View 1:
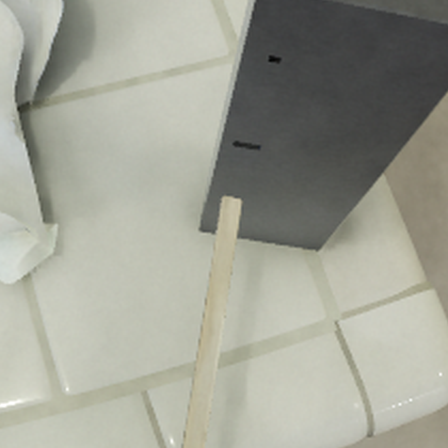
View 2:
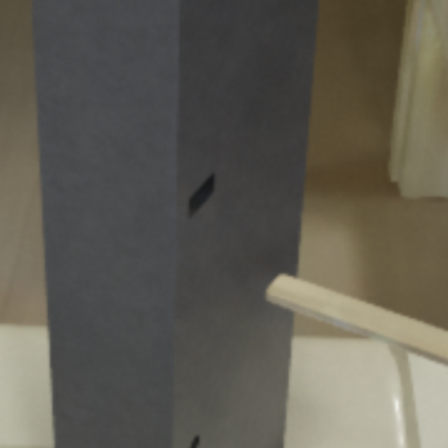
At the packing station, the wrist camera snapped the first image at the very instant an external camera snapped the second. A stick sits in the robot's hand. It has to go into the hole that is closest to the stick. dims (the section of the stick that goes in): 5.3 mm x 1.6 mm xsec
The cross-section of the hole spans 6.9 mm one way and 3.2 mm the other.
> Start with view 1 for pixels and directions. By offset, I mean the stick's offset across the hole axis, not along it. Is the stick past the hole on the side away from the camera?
Yes

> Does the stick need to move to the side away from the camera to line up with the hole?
No

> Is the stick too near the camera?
No

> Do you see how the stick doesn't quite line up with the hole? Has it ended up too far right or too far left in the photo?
It's ended up too far left.

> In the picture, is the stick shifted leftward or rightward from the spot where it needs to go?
It's shifted leftward.

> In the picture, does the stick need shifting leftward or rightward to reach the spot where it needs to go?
It needs shifting rightward.
